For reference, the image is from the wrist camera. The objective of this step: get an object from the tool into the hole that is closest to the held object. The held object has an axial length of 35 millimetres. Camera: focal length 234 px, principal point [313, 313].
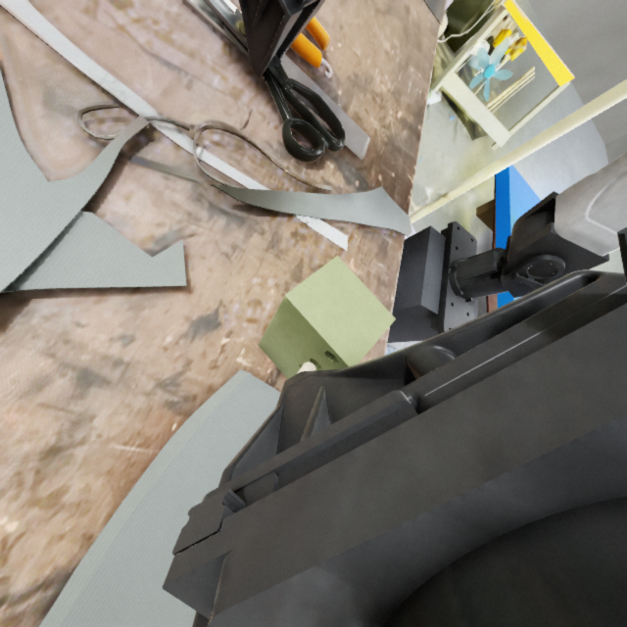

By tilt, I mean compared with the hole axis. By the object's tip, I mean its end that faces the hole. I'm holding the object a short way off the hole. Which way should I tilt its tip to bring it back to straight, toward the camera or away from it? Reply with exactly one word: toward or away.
toward
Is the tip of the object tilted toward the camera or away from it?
away
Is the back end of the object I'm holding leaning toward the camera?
Yes.
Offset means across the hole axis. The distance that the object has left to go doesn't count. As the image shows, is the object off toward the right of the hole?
No
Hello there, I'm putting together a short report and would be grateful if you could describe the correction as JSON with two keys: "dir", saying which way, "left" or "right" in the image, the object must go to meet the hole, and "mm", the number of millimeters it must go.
{"dir": "right", "mm": 2}
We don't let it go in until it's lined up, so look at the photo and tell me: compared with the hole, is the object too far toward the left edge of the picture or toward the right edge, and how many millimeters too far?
Toward the left edge, 2 mm
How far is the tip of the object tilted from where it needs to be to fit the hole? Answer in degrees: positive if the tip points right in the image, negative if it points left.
-9.3°
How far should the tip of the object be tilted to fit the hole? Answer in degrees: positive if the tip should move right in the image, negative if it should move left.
+9.3°
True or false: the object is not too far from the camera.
False
